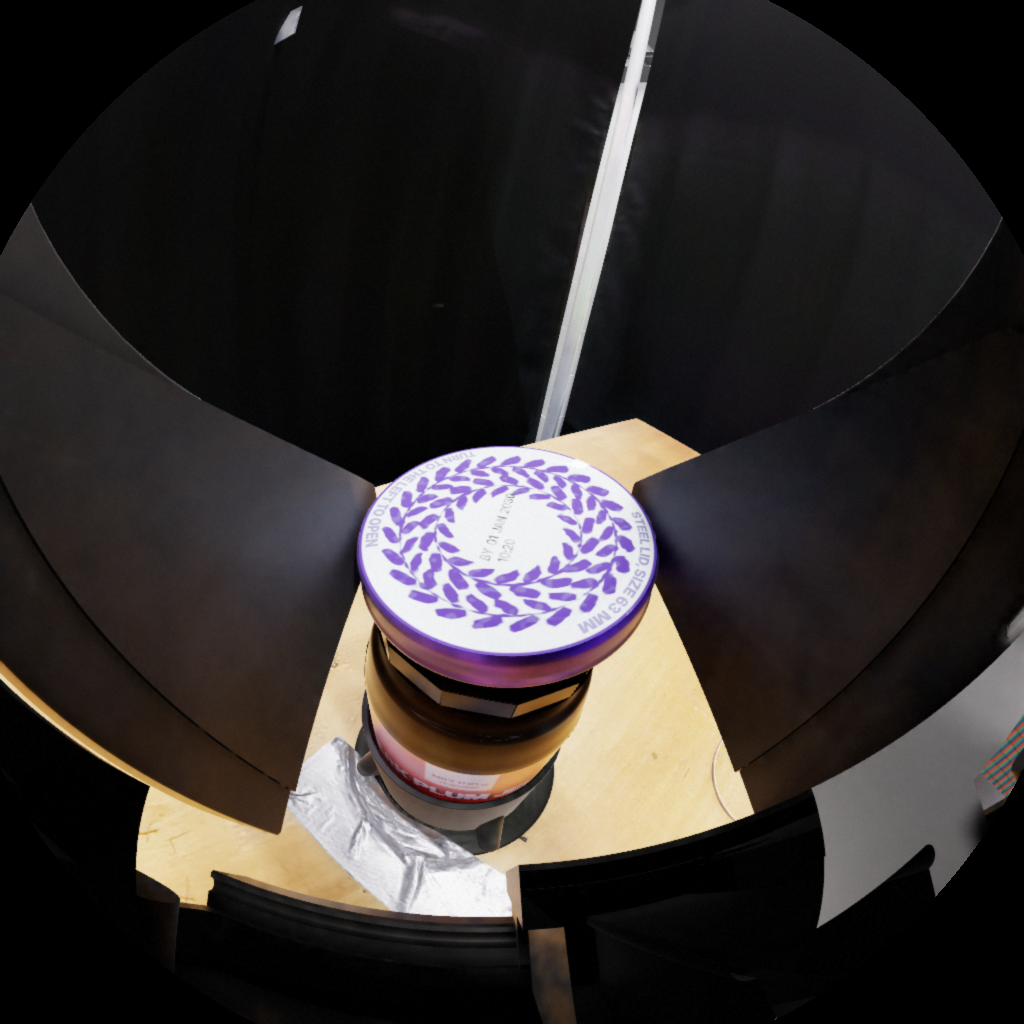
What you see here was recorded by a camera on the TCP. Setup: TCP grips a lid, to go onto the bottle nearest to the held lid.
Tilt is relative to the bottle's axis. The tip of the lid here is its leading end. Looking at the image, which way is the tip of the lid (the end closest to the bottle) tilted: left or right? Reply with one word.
right
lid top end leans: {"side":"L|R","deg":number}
{"side":"L","deg":9}
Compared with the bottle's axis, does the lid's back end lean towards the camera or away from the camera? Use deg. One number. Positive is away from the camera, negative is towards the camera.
-6
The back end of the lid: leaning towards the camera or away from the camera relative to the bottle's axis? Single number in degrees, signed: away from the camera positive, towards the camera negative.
-6
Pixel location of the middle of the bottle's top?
(496, 596)
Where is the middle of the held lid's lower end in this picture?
(507, 553)
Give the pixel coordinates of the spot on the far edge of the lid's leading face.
(526, 472)
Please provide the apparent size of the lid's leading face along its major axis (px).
290 px
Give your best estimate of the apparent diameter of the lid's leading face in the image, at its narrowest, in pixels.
217 px
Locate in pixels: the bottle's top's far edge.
(513, 526)
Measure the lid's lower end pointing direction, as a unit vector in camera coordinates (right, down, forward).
[-0.03, 0.77, 0.64]
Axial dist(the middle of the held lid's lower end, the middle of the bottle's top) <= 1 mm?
no
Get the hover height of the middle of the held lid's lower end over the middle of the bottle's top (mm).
15 mm
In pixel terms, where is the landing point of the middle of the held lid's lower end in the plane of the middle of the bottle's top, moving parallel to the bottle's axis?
(496, 596)
